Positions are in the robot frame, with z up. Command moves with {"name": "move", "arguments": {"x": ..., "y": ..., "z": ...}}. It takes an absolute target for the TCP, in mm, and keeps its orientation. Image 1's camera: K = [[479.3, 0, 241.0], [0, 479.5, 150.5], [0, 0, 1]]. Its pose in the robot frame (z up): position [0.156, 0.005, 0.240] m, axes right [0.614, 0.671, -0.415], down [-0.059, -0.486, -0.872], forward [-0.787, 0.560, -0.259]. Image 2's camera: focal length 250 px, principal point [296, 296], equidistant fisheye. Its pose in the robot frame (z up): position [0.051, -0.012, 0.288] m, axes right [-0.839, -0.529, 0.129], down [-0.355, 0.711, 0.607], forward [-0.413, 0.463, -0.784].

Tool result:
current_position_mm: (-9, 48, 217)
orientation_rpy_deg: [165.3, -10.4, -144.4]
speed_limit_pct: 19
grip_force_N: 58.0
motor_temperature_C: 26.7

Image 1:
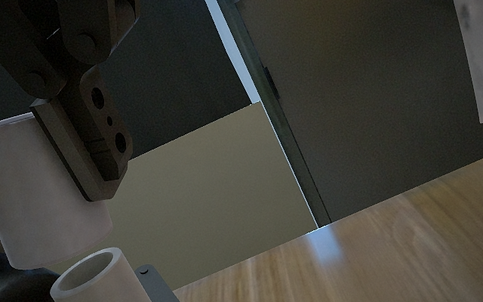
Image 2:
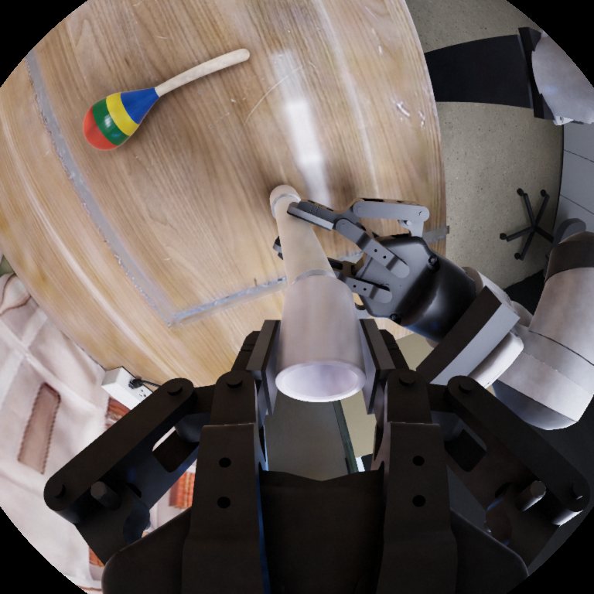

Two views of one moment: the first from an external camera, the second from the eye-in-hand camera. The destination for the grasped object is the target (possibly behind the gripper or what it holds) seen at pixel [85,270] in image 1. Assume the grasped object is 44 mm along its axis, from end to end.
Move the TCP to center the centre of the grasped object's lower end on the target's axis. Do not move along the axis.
{"name": "move", "arguments": {"x": -11, "y": 50, "z": 217}}
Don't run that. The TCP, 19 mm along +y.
{"name": "move", "arguments": {"x": -9, "y": 67, "z": 217}}
